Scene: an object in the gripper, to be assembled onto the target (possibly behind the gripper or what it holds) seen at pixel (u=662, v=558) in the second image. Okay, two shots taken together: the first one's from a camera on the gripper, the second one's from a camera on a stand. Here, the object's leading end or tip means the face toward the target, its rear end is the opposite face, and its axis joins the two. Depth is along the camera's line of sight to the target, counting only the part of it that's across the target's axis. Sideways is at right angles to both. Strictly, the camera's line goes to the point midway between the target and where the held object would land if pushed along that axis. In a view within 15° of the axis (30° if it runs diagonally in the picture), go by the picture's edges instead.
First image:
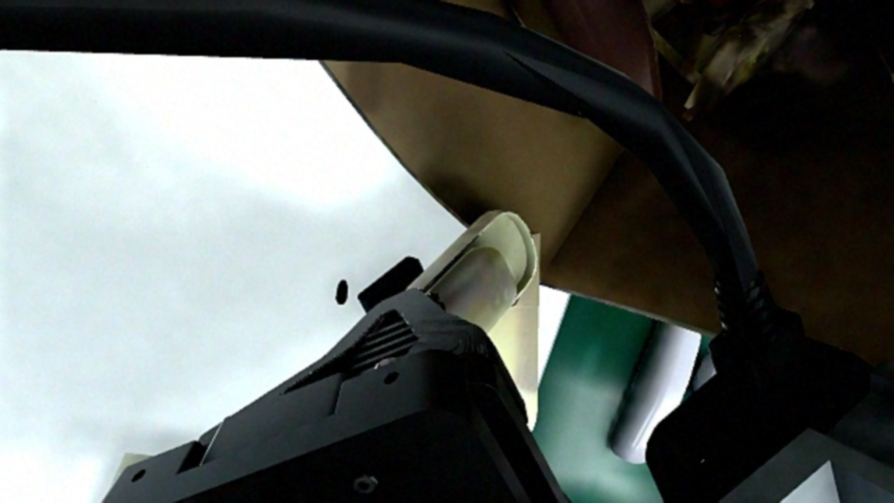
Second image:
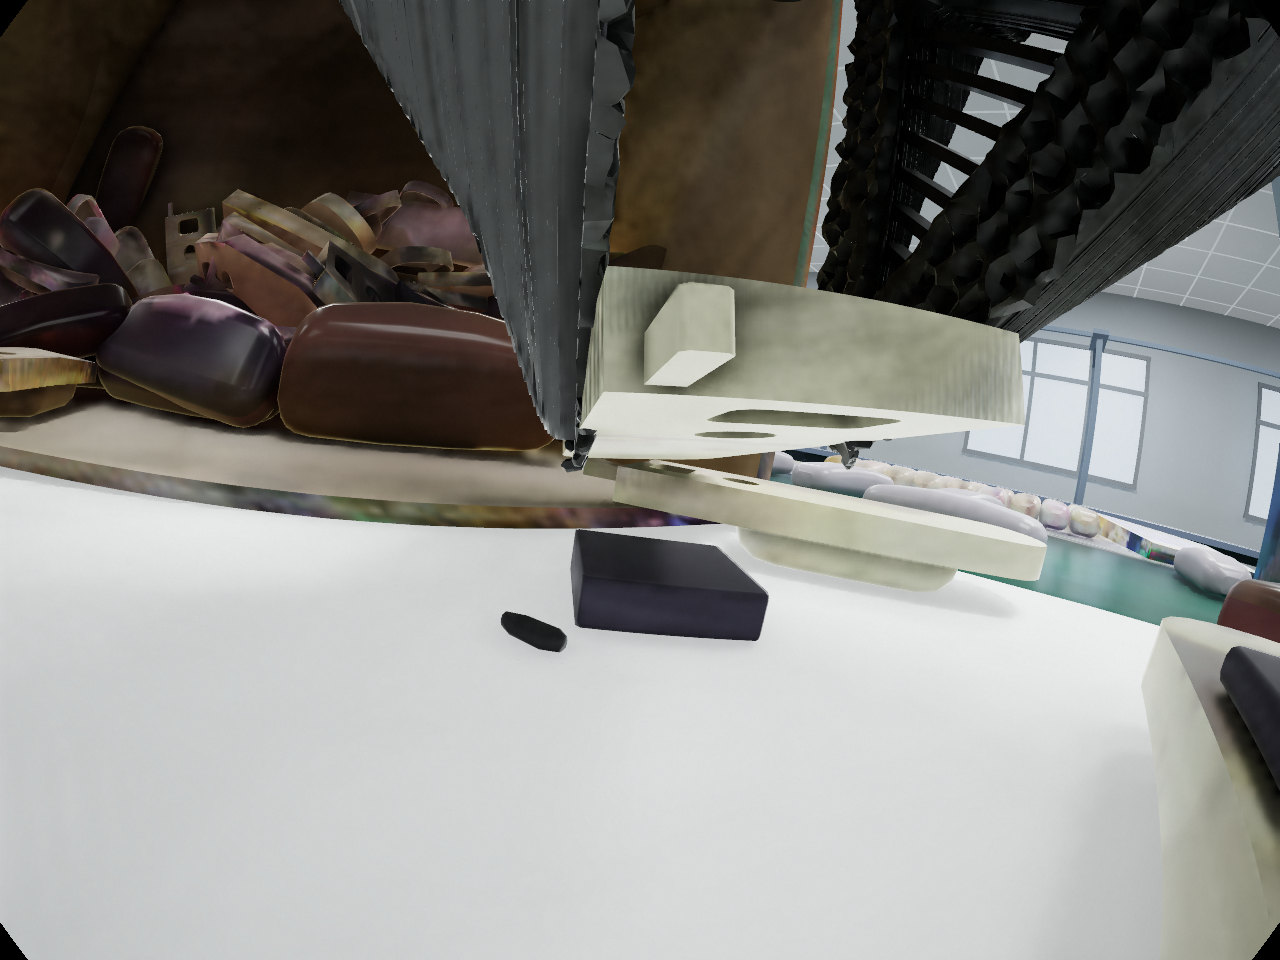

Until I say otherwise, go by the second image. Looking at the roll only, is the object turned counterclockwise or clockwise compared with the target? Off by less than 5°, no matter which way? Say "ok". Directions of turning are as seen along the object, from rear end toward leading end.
ok

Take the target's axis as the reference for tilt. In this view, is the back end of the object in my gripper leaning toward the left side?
Yes

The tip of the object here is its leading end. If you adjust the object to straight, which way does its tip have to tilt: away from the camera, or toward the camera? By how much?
Away from the camera, 6 degrees

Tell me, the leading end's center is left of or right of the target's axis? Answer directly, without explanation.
Right

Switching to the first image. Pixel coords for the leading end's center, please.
(433, 319)

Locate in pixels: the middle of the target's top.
(406, 304)

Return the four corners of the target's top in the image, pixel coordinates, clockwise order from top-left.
(364, 301), (419, 257), (443, 308), (393, 352)

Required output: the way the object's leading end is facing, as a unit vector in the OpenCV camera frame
[-0.66, -0.01, 0.75]

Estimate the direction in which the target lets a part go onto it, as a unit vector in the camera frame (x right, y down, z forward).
[-0.62, -0.19, 0.76]

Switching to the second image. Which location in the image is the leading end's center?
(686, 446)

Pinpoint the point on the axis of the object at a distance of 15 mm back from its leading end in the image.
(686, 344)

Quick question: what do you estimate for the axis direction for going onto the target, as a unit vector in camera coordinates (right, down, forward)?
[-0.16, 0.98, 0.12]

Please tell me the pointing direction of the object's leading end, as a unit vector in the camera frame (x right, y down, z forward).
[-0.02, 1.00, 0.00]

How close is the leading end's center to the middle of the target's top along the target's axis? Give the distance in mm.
17 mm

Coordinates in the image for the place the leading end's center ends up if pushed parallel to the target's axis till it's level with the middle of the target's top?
(666, 559)

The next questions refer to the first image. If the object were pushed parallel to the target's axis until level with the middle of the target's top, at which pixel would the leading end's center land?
(406, 306)
